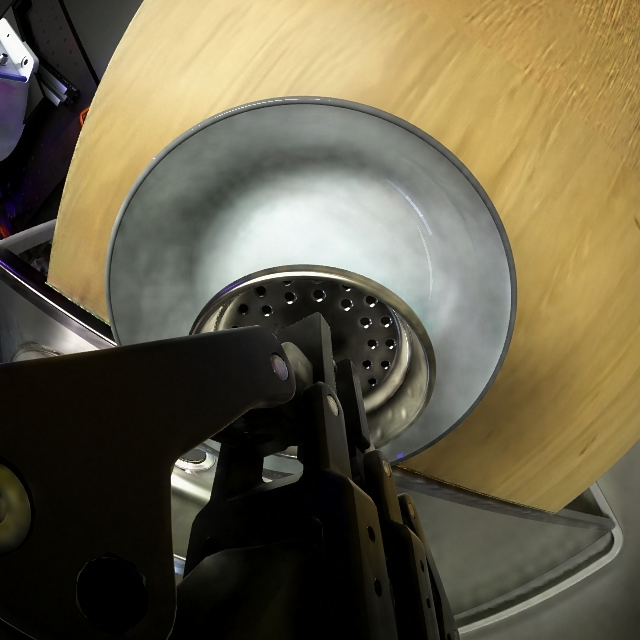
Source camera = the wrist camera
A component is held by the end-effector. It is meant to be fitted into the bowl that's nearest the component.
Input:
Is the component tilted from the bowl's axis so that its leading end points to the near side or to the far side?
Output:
Near side

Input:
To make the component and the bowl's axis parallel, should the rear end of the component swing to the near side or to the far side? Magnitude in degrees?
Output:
Near side, 5 degrees

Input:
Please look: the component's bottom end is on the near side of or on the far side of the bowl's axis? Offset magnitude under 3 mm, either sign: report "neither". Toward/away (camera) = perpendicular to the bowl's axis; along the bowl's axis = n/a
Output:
neither

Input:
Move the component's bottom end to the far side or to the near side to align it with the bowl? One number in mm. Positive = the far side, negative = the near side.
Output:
2

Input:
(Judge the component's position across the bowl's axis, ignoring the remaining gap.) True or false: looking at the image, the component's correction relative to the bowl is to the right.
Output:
False

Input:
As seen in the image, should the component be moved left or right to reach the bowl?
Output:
Left
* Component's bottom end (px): [312, 346]
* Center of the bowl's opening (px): [301, 341]
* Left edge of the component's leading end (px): [226, 334]
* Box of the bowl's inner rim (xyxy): [109, 104, 511, 476]
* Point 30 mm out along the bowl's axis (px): [292, 390]
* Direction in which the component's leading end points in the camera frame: [0.04, -0.53, 0.85]
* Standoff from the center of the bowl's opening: 5 mm
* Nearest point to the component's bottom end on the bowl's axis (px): [299, 348]
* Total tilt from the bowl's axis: 5 degrees
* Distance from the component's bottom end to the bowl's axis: 5 mm
